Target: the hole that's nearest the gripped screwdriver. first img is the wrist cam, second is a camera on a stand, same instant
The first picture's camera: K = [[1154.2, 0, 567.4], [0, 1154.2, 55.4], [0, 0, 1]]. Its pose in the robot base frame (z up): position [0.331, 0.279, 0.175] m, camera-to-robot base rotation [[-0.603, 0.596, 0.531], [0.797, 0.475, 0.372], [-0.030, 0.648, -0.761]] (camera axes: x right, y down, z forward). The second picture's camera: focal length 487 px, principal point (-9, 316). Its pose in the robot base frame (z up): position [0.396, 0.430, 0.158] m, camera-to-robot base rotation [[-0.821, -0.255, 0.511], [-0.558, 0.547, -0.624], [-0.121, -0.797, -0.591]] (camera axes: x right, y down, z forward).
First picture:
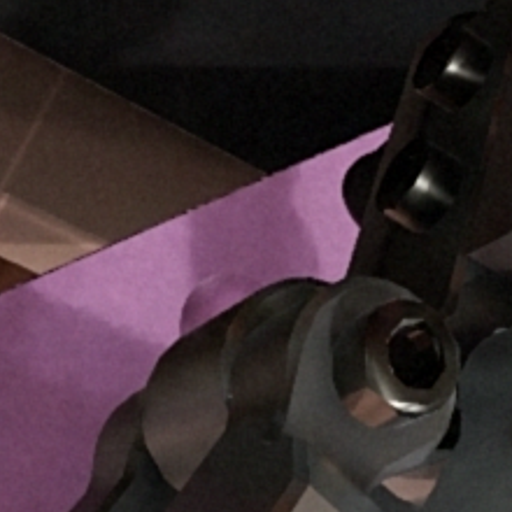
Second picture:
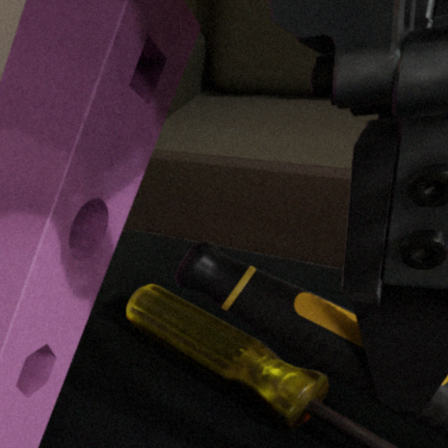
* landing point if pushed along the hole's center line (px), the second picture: (96, 231)
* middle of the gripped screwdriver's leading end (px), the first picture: (378, 222)
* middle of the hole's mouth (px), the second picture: (89, 230)
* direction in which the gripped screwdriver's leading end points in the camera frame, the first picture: [-0.65, 0.73, 0.23]
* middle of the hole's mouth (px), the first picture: (243, 342)
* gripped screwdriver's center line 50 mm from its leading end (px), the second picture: (393, 374)

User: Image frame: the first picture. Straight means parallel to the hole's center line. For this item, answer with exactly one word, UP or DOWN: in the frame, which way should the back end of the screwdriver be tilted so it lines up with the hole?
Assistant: DOWN

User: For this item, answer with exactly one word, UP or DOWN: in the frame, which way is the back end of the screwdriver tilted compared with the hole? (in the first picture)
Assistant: UP

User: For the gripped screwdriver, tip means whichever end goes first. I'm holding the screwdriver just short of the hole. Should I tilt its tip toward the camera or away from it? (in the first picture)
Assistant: Away from the camera.

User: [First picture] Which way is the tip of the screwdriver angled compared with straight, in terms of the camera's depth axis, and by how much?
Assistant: Toward the camera, 11°
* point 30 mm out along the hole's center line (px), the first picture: (416, 241)

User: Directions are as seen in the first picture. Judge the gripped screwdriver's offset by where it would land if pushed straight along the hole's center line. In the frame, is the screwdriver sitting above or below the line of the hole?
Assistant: Above

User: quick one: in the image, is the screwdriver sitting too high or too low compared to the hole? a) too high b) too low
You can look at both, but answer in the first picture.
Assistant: a
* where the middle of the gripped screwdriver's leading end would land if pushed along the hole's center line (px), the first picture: (224, 316)
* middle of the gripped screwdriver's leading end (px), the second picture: (185, 259)
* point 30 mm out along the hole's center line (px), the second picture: (189, 261)

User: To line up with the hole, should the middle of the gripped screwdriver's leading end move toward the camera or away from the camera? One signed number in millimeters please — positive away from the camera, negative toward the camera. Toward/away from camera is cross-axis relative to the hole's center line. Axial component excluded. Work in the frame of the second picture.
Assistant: -3.9
